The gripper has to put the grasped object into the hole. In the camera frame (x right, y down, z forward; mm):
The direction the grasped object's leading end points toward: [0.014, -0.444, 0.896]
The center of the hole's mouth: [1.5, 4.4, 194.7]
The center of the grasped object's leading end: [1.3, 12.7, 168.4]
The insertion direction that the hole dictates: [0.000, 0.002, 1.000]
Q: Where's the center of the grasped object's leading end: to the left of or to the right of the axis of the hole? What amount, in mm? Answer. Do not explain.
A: Left, 0.2 mm
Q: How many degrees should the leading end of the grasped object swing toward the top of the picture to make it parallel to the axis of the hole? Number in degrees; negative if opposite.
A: -26.5
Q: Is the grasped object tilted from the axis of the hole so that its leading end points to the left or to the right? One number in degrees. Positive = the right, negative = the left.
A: 0.8
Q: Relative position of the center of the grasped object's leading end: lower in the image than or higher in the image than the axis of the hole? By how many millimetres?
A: Lower, 8.4 mm
